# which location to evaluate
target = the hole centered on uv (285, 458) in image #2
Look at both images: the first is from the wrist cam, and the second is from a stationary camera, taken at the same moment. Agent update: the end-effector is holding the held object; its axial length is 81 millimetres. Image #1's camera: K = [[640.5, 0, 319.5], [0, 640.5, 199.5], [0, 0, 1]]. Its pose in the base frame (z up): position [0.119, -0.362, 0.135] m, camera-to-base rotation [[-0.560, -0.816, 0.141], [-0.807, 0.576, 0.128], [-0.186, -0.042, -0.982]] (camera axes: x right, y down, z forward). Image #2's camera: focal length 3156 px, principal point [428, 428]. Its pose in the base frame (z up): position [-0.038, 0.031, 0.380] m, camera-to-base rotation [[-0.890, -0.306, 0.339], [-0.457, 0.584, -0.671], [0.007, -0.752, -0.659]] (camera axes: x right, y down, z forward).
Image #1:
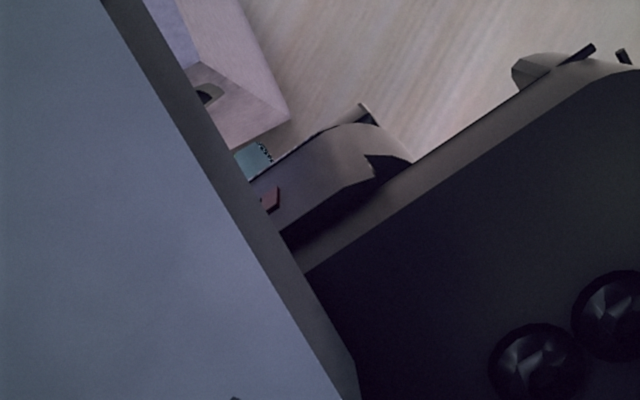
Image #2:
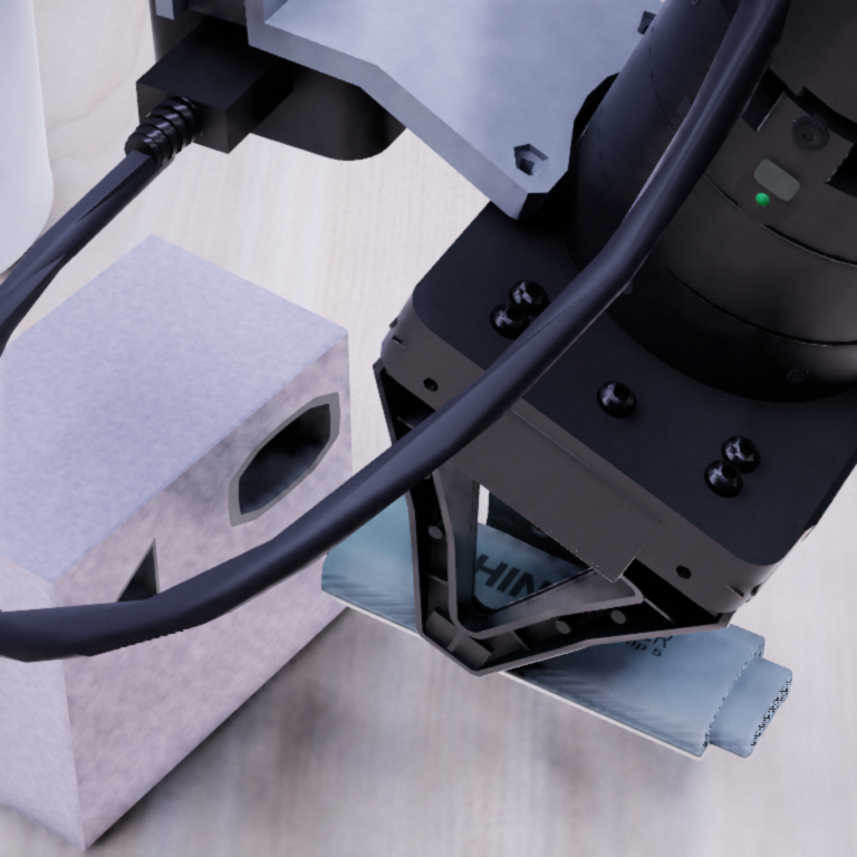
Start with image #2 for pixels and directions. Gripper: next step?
Swing the held object's rear end 5° down in the image and 7° closer to the camera, pivoting on its leading end. Move the held object 7.0 mm up in the image and 14.3 mm closer to the camera. Then slide it straight in.

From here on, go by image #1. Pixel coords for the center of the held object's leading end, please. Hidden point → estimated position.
[218, 171]

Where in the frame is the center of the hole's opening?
[154, 121]

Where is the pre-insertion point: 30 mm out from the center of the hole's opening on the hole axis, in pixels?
[211, 251]

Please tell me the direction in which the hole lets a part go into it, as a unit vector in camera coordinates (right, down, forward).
[-0.42, -0.90, 0.12]

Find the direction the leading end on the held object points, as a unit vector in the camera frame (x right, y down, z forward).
[-0.55, -0.83, 0.09]

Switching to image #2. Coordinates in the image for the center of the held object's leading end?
[355, 539]

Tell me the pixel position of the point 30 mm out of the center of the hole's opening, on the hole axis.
[421, 529]

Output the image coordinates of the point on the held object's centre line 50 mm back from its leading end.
[606, 645]

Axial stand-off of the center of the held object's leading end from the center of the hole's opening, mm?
12.4 mm

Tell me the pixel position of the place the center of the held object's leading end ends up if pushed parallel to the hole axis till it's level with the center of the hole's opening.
[300, 511]

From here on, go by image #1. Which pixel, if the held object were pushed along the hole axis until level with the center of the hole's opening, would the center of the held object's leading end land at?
[197, 124]

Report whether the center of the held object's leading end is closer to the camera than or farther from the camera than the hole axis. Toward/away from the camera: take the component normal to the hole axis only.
farther

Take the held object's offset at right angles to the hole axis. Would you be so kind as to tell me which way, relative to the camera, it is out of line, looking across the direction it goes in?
Away from the camera
